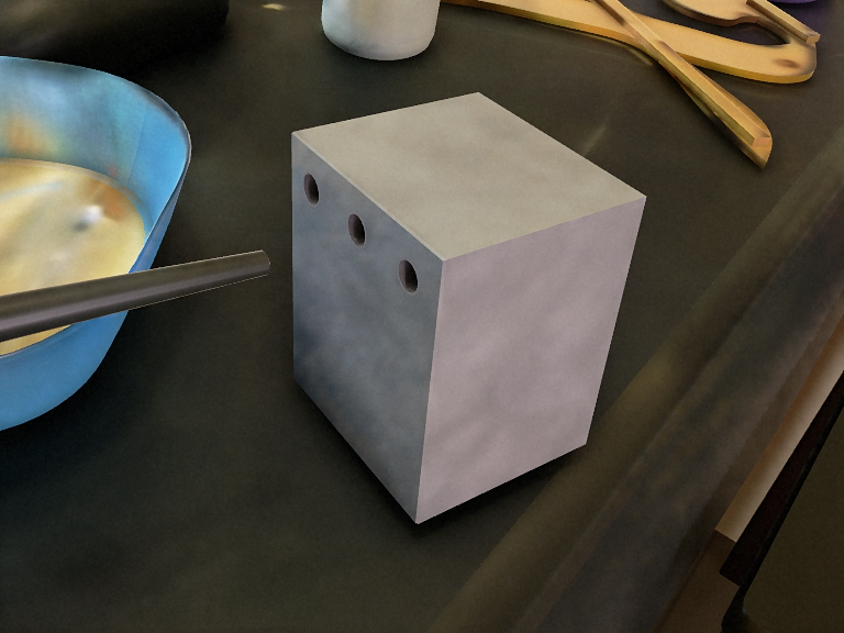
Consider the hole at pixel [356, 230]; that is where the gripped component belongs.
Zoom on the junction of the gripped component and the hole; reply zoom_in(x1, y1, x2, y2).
zoom_in(100, 90, 460, 450)
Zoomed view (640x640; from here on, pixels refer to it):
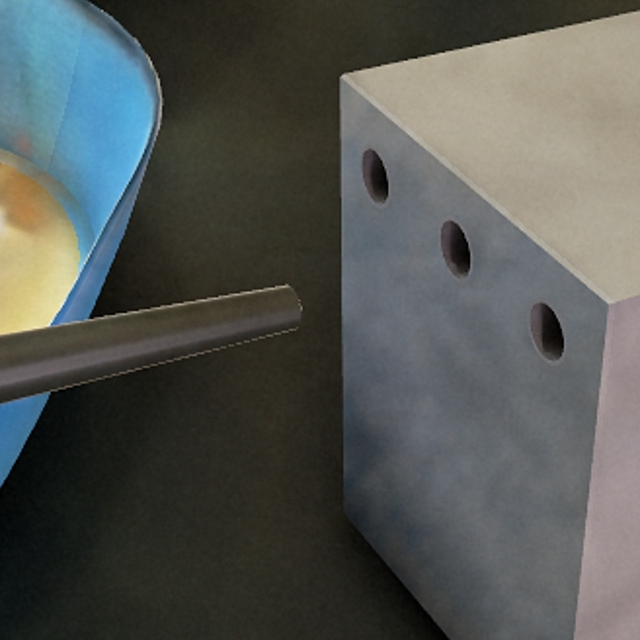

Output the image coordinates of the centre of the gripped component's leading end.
(301,305)

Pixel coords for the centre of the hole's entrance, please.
(455,249)

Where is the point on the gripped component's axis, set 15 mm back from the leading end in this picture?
(141,339)

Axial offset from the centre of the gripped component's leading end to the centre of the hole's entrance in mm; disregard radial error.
20.4 mm

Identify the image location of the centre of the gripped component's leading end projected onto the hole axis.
(268,302)

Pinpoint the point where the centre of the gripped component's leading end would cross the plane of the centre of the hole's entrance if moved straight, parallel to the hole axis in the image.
(494,250)

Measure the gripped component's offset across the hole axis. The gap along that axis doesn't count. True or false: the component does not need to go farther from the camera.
False

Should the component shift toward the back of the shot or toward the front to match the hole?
Toward the back

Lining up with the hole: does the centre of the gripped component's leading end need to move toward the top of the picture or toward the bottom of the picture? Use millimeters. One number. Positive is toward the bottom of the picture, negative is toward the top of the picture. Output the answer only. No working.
-1.1

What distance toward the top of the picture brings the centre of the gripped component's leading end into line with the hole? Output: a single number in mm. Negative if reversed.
+1.1

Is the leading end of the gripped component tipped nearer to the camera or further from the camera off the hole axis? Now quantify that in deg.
further, 3°

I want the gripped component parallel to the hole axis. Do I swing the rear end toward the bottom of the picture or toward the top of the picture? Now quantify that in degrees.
down, 4°
